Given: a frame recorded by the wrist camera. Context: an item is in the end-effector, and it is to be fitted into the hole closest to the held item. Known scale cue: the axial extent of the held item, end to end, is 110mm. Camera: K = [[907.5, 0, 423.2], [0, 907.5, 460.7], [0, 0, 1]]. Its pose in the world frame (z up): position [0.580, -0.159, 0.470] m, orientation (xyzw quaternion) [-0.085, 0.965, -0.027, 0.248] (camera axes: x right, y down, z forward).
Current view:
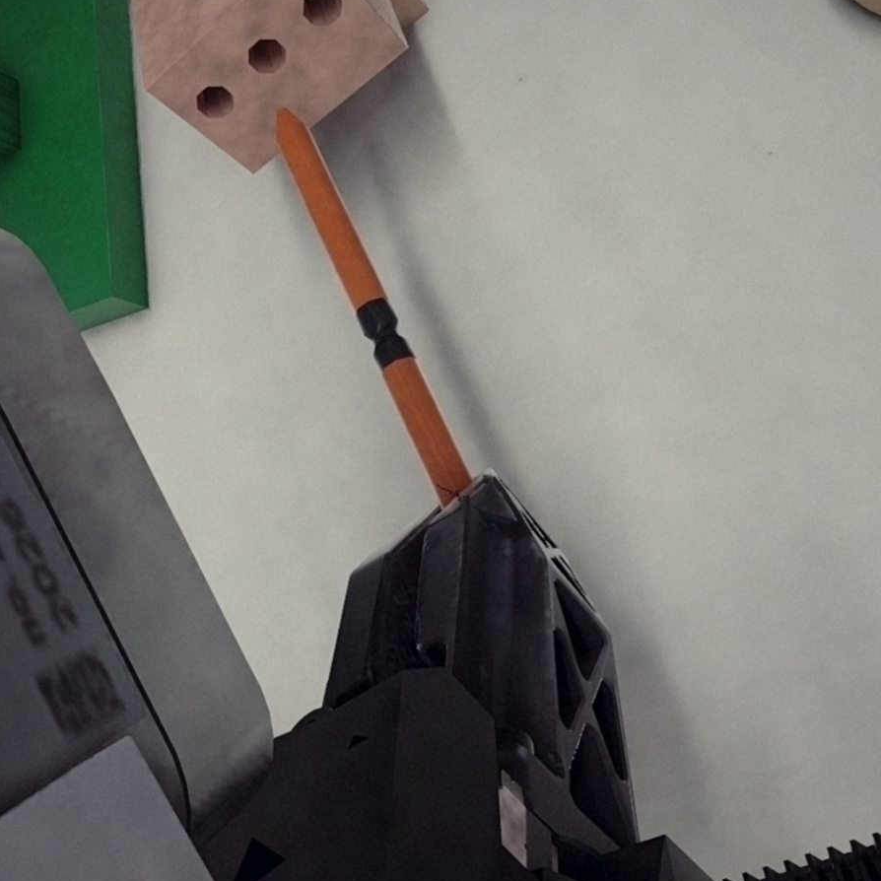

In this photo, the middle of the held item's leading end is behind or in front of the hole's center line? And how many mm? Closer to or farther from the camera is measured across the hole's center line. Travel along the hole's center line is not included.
0.3 mm in front

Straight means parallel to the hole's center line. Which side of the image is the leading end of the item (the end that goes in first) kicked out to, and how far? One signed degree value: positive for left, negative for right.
8°

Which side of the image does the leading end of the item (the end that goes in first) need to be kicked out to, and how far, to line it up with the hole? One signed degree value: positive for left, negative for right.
-8°

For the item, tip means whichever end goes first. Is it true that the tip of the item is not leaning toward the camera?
No

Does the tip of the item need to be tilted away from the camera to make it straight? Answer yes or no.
yes

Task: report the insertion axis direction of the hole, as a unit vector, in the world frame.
[0.58, -0.78, -0.24]

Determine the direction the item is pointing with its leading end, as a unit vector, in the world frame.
[0.62, -0.79, 0.00]

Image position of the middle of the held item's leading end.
(282, 112)

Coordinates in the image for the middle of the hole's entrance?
(267, 56)

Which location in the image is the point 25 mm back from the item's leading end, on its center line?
(326, 209)

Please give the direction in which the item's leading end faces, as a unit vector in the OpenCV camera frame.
[-0.39, -0.87, 0.31]

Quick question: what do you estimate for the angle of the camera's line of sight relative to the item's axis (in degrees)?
50

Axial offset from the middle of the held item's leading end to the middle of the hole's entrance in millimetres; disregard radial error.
18.8 mm

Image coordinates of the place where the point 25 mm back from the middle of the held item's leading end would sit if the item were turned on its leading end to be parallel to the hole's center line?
(304, 197)

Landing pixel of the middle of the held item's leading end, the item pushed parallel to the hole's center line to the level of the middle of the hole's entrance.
(267, 55)

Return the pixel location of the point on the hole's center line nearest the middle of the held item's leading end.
(282, 113)
